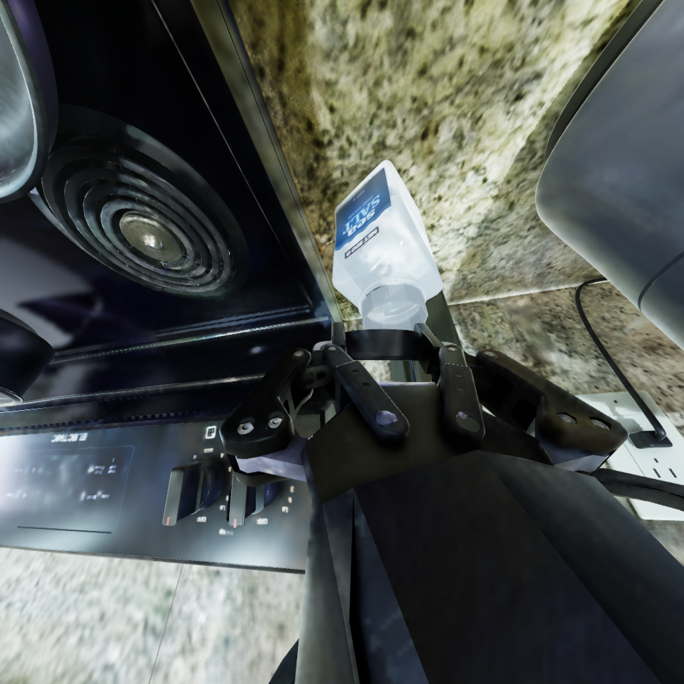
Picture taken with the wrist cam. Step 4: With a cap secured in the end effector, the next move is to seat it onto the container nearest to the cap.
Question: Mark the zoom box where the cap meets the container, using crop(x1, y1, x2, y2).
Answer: crop(300, 250, 470, 420)
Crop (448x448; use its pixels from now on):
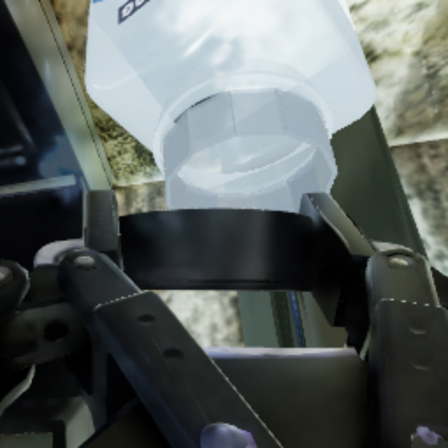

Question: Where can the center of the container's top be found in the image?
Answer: [248, 189]

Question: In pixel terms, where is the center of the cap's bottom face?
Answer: [210, 221]

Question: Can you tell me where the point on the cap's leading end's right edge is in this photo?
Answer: [315, 219]

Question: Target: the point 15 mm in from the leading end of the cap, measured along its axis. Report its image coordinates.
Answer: [210, 275]

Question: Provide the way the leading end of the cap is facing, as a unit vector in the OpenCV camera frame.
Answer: [0.01, -1.00, 0.08]

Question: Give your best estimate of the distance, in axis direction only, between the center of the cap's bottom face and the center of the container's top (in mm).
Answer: 13 mm

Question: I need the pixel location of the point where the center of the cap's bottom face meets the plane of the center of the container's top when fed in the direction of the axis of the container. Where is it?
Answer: [206, 184]

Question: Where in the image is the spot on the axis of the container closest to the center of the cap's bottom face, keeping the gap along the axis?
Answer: [254, 225]

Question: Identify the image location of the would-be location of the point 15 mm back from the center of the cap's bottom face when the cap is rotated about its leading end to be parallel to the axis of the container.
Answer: [215, 268]

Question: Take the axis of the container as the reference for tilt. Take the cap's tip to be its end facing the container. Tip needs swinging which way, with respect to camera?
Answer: Away from the camera.

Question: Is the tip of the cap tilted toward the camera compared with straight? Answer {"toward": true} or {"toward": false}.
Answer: {"toward": true}

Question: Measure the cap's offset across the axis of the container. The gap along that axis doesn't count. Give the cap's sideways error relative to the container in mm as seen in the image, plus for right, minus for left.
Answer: -12 mm

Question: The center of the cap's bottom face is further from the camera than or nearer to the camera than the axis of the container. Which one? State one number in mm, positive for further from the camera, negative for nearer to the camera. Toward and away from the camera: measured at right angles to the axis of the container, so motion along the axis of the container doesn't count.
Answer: -5

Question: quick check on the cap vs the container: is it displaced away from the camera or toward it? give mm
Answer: toward the camera, 5 mm

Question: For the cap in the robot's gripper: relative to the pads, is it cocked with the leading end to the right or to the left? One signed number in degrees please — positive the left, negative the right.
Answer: 0

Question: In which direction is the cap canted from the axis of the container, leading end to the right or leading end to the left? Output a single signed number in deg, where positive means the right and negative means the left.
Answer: 7

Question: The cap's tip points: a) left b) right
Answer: b
